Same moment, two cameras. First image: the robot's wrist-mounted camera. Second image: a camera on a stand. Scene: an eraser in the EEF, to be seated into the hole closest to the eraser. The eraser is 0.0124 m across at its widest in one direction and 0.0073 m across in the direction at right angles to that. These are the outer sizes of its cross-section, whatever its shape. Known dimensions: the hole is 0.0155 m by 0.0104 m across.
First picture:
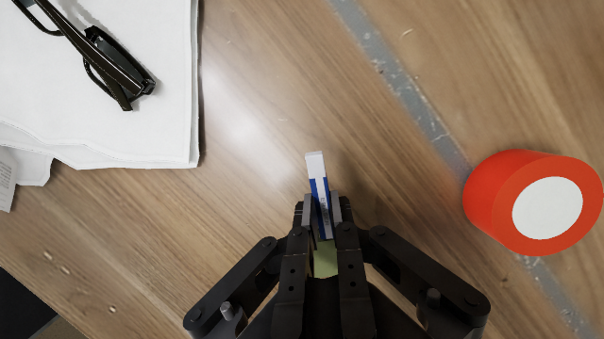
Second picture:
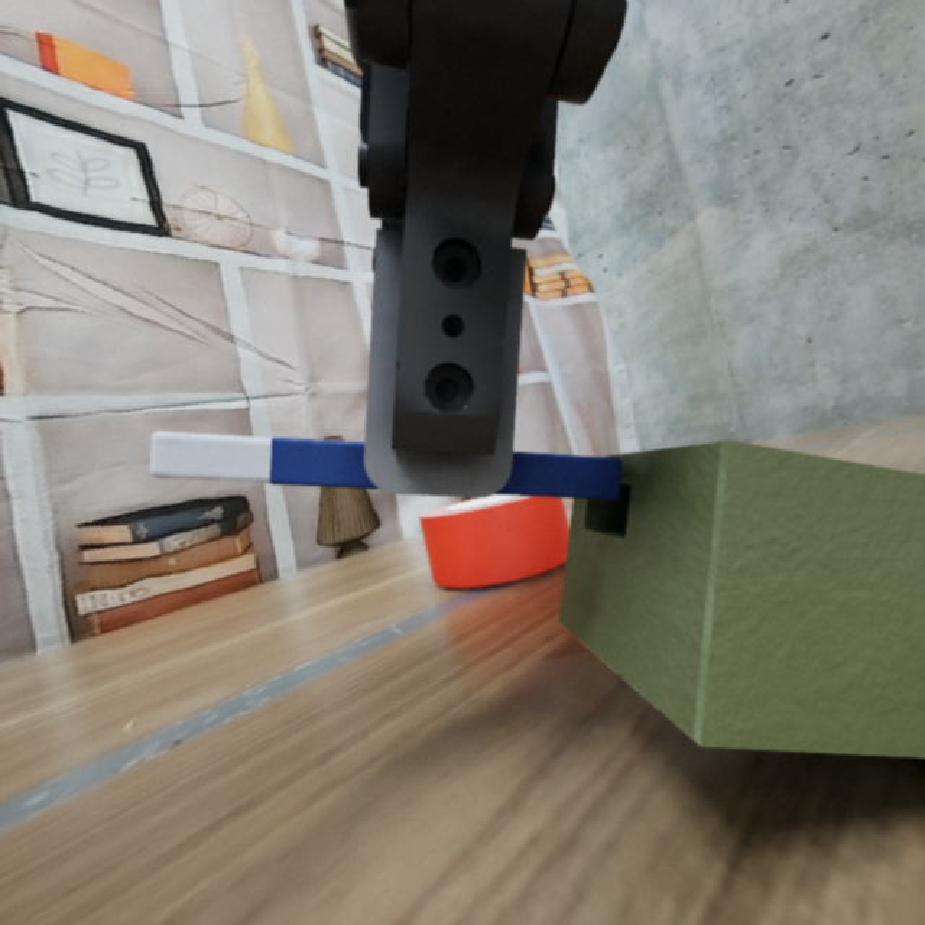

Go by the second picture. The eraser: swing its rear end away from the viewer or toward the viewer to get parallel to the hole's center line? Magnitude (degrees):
0°
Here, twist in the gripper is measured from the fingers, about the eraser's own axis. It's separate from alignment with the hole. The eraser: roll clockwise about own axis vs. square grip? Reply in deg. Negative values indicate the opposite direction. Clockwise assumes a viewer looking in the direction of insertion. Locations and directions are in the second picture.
1
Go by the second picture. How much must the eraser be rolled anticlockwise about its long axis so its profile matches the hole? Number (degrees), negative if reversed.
5
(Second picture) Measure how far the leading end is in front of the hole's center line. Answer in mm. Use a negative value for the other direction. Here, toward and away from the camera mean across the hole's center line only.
-0.3
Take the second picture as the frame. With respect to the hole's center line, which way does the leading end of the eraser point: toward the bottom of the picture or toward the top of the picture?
Up
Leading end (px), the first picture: (328, 235)
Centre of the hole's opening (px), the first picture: (327, 231)
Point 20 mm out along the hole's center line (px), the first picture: (324, 214)
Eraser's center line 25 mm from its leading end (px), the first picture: (324, 211)
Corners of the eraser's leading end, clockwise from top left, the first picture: (320, 233), (335, 231), (336, 238), (320, 239)
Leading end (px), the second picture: (604, 476)
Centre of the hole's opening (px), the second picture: (605, 505)
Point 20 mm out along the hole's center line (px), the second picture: (503, 491)
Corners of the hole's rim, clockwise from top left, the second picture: (590, 478), (631, 477), (625, 538), (584, 528)
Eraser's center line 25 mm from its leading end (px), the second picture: (474, 469)
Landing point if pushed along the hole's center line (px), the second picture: (609, 477)
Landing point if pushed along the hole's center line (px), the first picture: (328, 236)
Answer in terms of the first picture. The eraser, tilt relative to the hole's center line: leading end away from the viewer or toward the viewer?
Toward
